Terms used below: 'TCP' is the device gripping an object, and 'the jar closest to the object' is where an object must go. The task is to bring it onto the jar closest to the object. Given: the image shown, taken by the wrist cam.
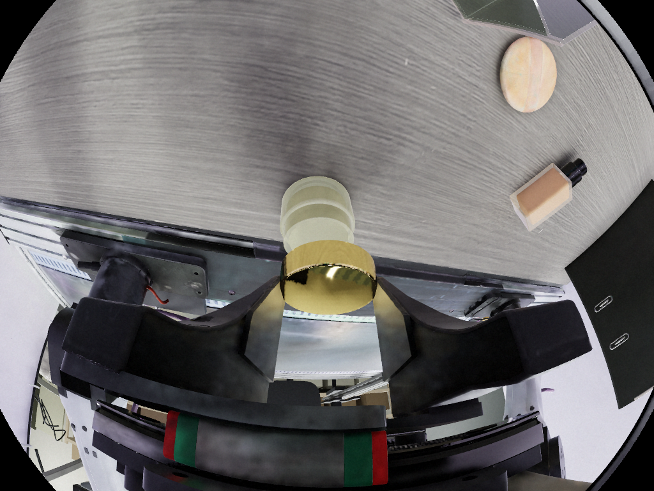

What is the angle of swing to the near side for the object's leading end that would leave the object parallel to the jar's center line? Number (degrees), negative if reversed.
0
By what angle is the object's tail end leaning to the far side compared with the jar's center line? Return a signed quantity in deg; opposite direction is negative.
0
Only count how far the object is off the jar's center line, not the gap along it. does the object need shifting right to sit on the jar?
no
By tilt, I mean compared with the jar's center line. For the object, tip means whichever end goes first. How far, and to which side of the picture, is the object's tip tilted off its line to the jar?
4° to the right
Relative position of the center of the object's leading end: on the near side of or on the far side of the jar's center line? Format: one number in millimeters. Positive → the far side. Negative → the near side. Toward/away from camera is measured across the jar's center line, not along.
-6
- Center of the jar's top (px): (318, 243)
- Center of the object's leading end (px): (328, 271)
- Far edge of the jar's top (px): (320, 264)
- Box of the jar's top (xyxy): [283, 217, 354, 264]
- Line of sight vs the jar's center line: 49°
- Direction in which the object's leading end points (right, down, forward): [-0.01, -0.75, 0.66]
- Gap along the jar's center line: 27 mm
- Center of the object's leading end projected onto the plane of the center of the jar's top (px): (324, 237)
